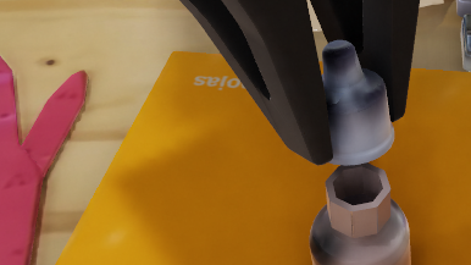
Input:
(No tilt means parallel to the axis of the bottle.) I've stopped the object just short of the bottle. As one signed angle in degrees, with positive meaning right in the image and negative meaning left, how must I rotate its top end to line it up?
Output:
6°

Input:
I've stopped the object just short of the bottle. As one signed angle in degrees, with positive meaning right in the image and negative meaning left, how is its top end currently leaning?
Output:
-6°

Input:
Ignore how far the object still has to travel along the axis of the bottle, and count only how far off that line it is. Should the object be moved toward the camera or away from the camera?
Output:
toward the camera

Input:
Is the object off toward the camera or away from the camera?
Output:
away from the camera

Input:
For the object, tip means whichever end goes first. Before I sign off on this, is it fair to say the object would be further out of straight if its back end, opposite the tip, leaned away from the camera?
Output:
Yes

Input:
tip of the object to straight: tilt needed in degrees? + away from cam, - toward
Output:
+10°
